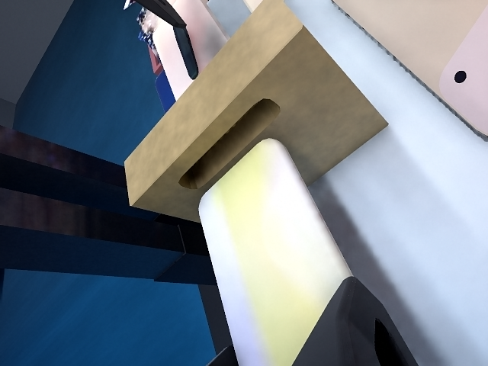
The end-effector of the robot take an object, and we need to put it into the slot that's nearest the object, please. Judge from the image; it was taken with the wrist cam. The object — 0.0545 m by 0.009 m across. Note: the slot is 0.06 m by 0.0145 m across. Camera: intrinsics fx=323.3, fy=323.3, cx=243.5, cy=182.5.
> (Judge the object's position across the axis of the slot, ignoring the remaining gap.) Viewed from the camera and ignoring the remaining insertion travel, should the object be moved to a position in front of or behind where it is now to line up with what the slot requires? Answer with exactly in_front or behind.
in_front
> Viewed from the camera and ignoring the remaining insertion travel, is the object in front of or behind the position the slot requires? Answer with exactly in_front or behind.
behind
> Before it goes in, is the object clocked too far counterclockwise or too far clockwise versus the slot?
counterclockwise
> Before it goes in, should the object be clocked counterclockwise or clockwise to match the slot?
clockwise
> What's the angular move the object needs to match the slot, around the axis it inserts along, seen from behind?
2 degrees clockwise
